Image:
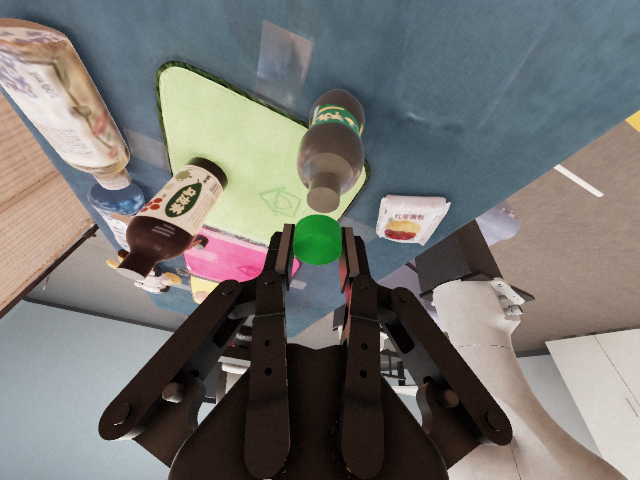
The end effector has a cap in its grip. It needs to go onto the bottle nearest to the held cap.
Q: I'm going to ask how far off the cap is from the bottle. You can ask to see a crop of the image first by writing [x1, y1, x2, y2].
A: [250, 160, 360, 270]
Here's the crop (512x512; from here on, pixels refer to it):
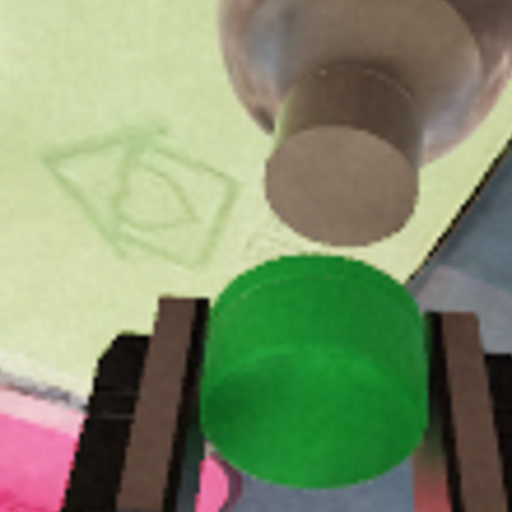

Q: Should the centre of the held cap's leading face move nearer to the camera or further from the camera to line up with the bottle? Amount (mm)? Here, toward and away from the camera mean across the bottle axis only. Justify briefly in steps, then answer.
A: Leading end at [316, 331], bottle at [340, 191]
Gap along the axis ≈ 32.2 mm
Pushed straight on, it lands at [341, 182]
Its miss has a component of 8.6 px nearer to the camera
Scale that way ≈ 4.72 px/mm
Offset = 8.6 / 4.72 = 1.8 mm
Answer: Further, 1.8 mm
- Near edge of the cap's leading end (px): [329, 250]
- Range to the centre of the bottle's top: 16.1 cm
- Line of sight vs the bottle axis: 41°
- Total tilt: 7°
